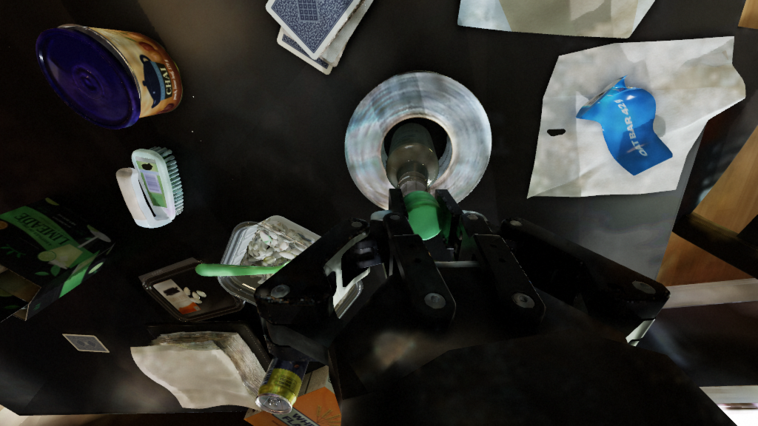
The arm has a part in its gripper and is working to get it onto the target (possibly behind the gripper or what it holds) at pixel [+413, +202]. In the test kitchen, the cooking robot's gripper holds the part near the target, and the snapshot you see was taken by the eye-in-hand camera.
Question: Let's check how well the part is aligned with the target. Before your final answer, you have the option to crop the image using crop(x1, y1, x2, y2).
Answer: crop(370, 140, 470, 240)
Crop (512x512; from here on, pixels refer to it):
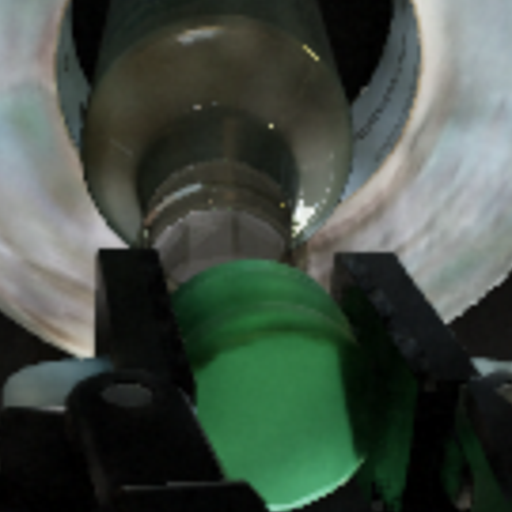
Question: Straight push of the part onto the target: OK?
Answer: No. Tilt the part's back end 8 deg left, pivoting on its leading end. Shift the part 2.7 mm left and 3.3 mm farther from the camera. Then push it straight on.
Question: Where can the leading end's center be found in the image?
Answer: (243,351)
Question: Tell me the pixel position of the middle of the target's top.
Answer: (221,321)
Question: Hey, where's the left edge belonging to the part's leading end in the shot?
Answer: (142,362)
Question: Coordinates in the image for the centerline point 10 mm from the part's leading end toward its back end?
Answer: (258,388)
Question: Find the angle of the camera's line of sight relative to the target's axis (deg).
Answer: 27
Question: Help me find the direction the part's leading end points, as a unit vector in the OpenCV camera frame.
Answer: [-0.04, -0.46, 0.89]
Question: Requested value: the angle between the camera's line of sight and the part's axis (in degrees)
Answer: 29
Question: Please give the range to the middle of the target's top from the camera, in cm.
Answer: 18.5 cm
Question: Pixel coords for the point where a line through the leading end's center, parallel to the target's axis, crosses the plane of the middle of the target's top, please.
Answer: (240,298)
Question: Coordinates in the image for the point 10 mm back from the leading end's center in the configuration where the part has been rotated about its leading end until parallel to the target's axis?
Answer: (246,391)
